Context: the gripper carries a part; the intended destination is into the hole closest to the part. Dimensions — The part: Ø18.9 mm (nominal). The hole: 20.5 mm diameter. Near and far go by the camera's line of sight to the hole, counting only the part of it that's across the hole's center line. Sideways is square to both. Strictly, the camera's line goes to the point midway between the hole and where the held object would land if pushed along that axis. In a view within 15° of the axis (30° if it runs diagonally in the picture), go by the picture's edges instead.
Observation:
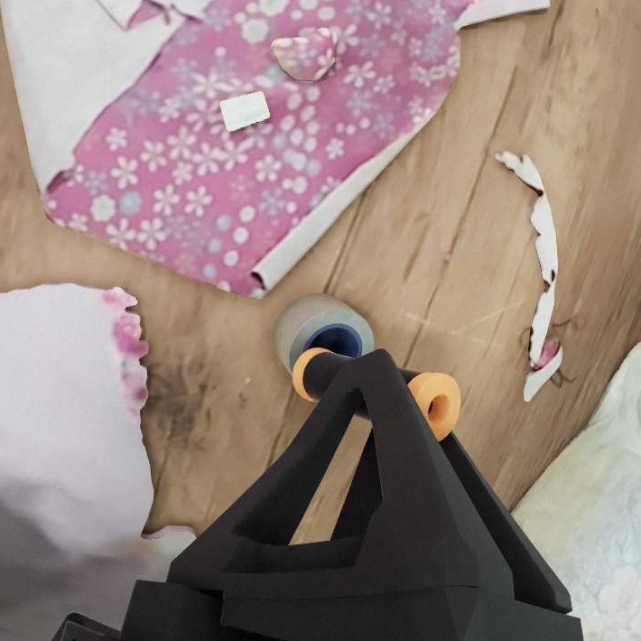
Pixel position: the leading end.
(315, 373)

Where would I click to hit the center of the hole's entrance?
(333, 353)

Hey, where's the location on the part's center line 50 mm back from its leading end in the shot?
(419, 404)

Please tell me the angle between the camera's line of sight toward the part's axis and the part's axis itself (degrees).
35°

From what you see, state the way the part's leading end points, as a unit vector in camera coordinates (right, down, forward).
[-0.65, 0.10, 0.75]

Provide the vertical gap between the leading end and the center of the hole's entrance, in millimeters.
6.8 mm

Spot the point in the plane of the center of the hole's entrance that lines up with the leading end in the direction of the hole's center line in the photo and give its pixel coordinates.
(308, 365)

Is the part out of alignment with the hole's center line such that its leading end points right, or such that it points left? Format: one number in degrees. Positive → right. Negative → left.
-19

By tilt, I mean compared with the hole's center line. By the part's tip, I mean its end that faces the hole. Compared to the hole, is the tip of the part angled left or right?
Left.

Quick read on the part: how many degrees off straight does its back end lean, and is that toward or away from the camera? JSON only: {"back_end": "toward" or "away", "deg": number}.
{"back_end": "toward", "deg": 3}

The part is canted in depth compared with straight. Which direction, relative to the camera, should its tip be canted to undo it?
Toward the camera

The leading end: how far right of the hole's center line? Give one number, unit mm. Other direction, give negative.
-9.8

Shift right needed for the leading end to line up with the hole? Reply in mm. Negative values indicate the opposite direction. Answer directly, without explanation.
9.8
